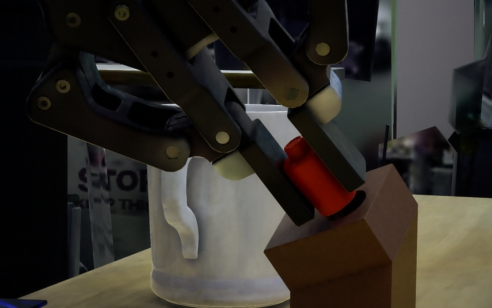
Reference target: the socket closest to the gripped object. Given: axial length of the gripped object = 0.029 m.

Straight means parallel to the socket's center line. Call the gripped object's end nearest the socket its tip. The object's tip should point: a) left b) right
a
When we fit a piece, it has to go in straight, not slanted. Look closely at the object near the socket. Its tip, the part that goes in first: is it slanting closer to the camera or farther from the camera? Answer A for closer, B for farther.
A
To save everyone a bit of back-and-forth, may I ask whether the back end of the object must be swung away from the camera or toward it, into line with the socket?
Toward
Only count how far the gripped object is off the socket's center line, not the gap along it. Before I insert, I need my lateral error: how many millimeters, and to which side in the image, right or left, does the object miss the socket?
1 mm, left
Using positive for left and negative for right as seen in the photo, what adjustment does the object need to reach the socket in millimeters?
-1 mm
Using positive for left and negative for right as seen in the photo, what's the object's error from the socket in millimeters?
+1 mm
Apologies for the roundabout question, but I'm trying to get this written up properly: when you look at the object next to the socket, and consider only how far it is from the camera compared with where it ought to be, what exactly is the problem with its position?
It's too close to the camera
